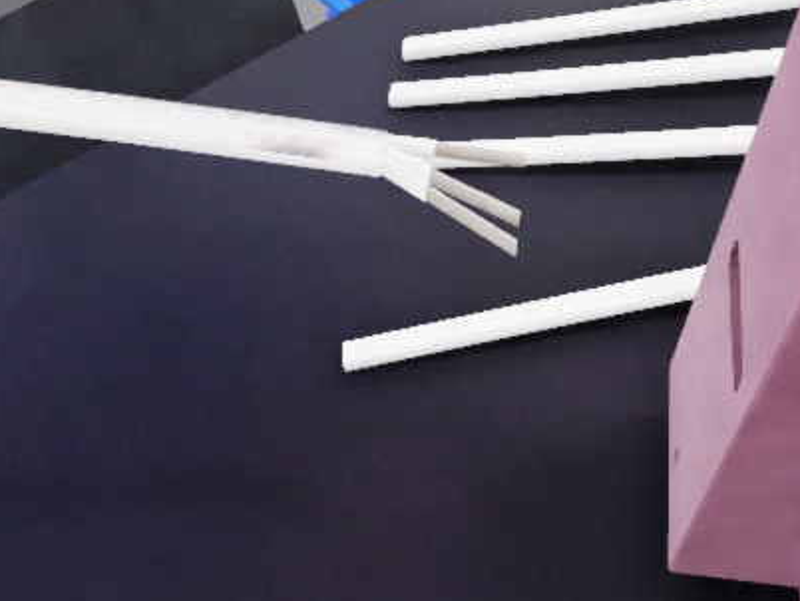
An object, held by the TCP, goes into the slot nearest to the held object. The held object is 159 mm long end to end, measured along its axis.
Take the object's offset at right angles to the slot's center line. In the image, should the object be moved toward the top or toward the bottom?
Bottom
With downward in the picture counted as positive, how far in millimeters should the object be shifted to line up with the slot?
+11.0 mm
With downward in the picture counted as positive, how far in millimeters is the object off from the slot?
-11.0 mm
